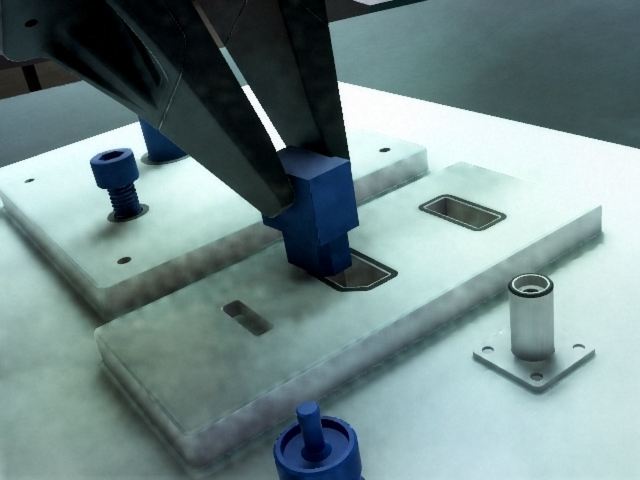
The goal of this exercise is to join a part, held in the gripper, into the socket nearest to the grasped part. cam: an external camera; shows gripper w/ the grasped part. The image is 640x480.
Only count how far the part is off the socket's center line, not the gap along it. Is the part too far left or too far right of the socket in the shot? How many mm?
Left, 7 mm
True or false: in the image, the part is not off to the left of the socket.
False
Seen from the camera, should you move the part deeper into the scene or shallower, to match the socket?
Shallower
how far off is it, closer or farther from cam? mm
farther, 5 mm
